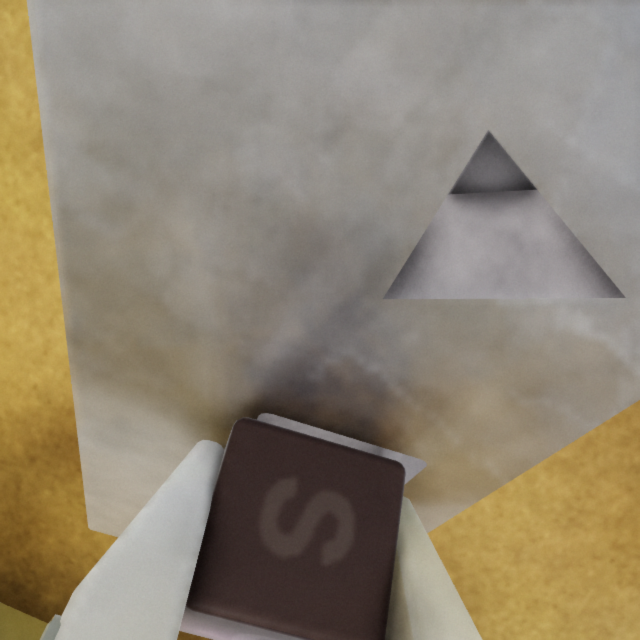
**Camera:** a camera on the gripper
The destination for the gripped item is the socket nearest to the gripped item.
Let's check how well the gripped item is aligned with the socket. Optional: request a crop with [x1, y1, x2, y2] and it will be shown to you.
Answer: [150, 270, 520, 640]
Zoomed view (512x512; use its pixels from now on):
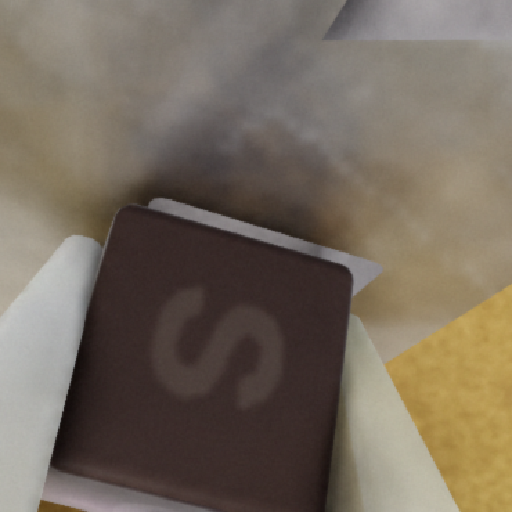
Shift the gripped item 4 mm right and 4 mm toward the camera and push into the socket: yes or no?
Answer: No. That move goes the wrong way. Move the gripped item 4 mm right and 4 mm away from the camera. Then guide it straight in.
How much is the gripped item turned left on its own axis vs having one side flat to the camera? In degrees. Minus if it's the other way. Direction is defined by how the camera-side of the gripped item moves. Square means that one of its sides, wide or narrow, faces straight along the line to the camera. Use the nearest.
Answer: -9
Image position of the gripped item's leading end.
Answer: [214, 269]
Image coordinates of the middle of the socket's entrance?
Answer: [239, 272]
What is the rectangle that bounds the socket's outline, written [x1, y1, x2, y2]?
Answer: [114, 194, 388, 334]
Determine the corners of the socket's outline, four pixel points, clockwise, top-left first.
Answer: [153, 194], [388, 266], [307, 334], [114, 278]
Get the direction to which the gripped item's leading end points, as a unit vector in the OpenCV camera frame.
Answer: [0.19, -0.81, 0.56]
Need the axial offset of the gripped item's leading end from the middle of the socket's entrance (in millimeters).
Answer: 2 mm
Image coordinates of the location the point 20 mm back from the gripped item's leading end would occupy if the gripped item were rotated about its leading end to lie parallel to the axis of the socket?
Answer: [182, 414]
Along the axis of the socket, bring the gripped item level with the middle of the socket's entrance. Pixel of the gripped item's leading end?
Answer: [217, 256]
